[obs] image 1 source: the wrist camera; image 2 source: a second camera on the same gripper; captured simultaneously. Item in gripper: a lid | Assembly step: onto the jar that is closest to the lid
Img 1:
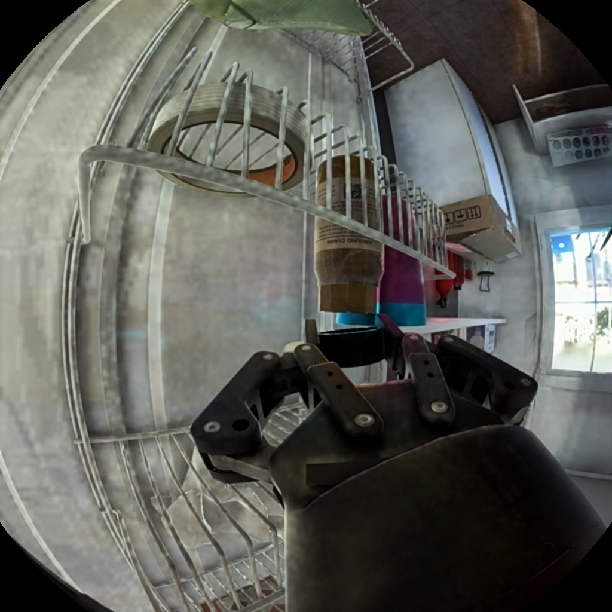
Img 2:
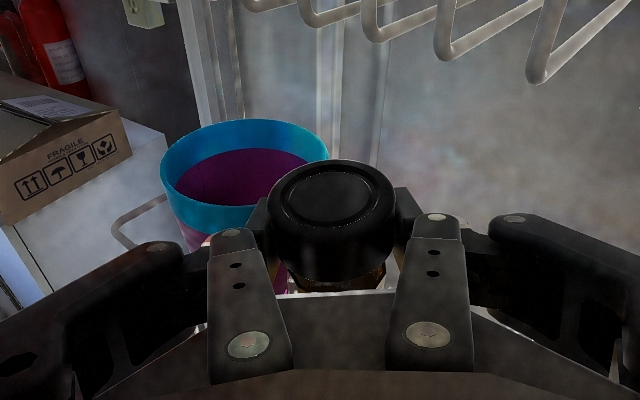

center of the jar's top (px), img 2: [336, 260]
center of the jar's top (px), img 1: [348, 312]
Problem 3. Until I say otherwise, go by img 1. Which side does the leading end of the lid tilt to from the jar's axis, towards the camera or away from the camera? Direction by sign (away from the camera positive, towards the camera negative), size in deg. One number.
0
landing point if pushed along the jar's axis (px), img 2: [333, 256]
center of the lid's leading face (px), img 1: [348, 330]
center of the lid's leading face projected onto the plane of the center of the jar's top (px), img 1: [349, 312]
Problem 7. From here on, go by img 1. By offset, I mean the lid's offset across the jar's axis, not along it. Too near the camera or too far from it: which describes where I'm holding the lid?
Too far from it.
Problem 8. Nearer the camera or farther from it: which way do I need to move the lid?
Nearer the camera.
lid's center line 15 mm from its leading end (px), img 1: [350, 353]
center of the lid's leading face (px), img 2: [334, 235]
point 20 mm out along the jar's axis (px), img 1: [347, 345]
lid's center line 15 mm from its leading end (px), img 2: [331, 204]
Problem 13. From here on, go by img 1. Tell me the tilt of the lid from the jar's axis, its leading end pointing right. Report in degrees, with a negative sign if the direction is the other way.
-7
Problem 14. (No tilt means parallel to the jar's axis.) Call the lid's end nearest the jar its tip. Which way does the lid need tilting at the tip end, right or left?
Right
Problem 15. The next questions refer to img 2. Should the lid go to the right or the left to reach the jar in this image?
The right
